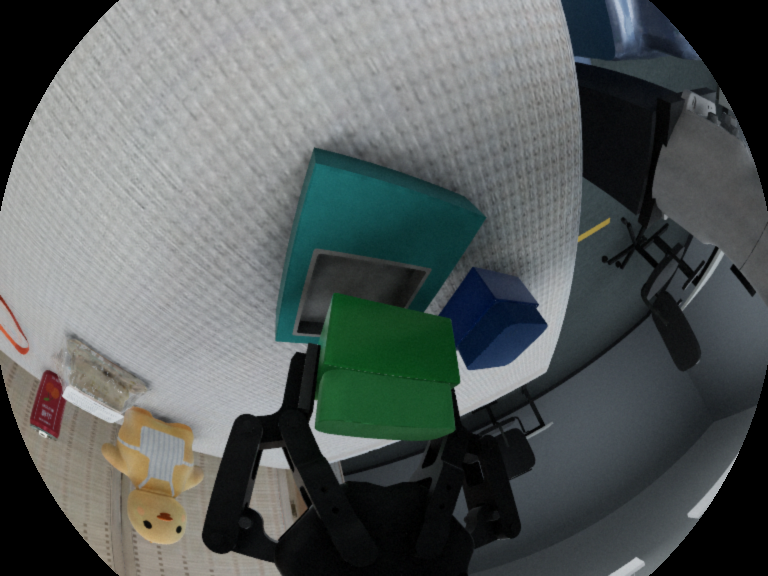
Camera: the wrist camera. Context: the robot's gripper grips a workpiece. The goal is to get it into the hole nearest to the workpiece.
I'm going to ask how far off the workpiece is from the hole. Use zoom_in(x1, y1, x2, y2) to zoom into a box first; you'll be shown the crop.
zoom_in(230, 180, 540, 490)
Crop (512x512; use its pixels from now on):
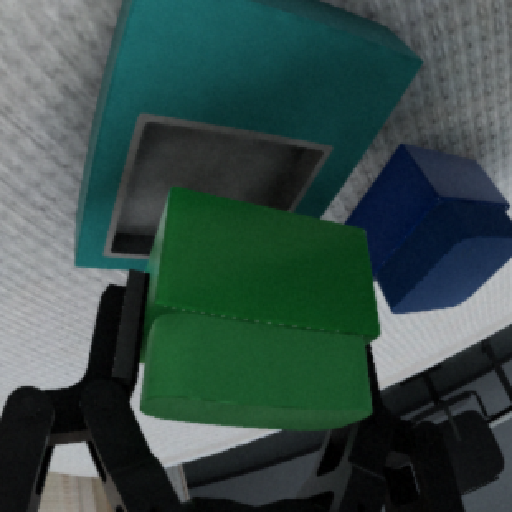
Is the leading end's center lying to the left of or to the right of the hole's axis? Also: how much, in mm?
Right, 5.3 mm
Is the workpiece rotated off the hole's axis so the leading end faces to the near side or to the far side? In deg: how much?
Near side, 1°
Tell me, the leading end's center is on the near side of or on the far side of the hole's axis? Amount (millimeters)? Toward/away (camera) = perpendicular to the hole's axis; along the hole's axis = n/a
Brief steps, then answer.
Leading end at x=242, y=262, hole at x=211, y=204
Gap along the axis ≈ 22.0 mm
Pushed straight in, it lands at x=229, y=215
Its miss has a component of 15.1 px to the far side
Scale that way ≈ 1.74 px/mm
Offset = 15.1 / 1.74 = 8.7 mm
Answer: Far side, 8.7 mm
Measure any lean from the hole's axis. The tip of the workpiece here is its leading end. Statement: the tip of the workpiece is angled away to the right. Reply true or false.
true
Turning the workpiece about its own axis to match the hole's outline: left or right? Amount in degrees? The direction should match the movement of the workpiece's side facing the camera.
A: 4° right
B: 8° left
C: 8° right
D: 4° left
A
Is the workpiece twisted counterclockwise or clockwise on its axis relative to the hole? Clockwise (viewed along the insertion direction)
Counterclockwise
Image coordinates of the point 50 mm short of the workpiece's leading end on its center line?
x=239, y=402
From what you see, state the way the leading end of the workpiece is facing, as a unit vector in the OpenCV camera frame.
[0.00, -0.73, 0.68]
